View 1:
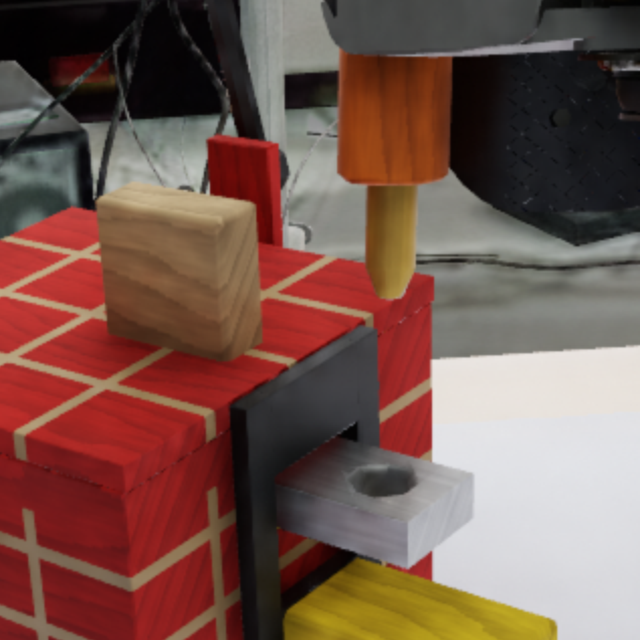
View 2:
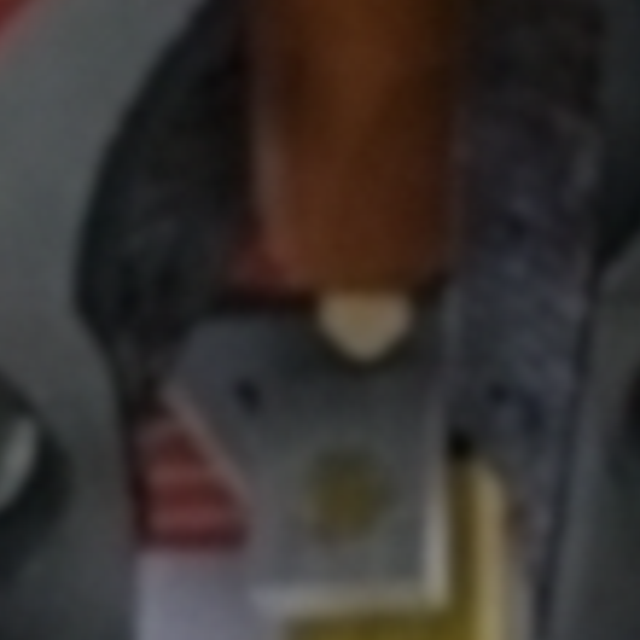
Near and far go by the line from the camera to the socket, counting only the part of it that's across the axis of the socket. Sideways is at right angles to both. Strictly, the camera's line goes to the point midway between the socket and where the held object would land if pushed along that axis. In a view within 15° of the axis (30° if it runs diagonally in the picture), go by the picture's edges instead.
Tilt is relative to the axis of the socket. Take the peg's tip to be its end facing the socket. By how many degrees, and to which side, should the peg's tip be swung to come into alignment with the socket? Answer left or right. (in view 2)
12.8 degrees, right
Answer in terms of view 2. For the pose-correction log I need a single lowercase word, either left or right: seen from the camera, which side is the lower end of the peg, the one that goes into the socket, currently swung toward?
left
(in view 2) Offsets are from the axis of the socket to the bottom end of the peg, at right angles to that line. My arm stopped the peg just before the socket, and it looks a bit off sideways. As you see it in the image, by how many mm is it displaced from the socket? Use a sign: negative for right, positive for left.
-8 mm
